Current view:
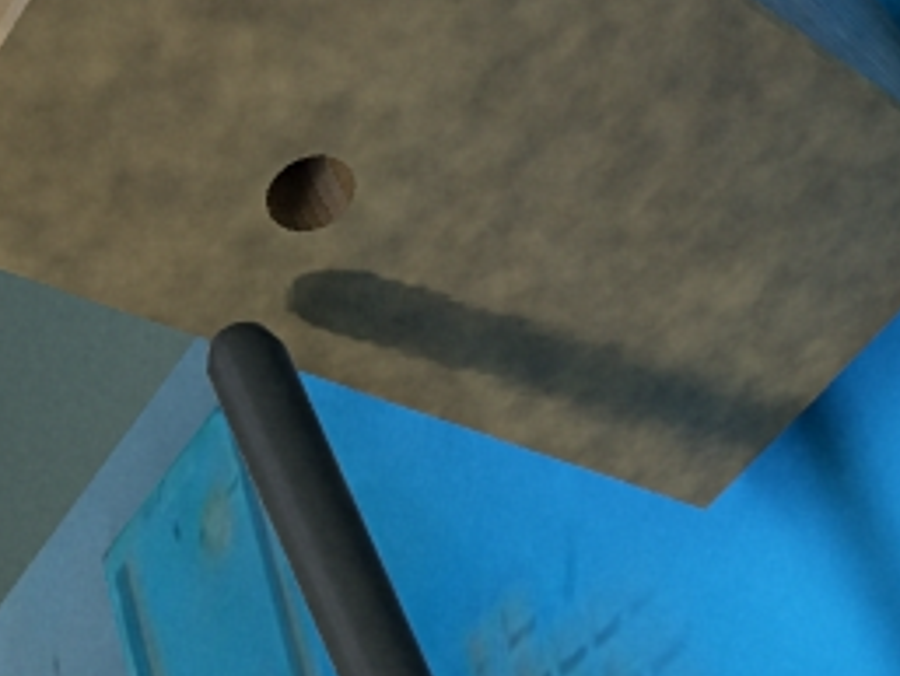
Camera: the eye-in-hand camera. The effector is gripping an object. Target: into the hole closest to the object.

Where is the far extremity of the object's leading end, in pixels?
(242, 346)
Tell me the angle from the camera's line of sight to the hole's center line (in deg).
44 deg
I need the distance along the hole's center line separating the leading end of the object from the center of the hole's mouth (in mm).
7.0 mm
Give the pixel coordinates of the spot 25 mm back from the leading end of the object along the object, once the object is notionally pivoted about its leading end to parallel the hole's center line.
(346, 571)
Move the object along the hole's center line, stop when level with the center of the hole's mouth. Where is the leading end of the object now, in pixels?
(204, 269)
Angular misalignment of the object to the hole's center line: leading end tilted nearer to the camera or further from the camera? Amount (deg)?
Nearer, 12 deg
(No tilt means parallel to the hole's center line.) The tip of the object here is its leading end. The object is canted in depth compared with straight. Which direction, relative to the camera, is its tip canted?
Toward the camera
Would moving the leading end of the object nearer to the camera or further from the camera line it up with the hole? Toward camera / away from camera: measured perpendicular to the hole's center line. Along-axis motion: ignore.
Nearer
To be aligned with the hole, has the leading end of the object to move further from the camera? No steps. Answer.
No
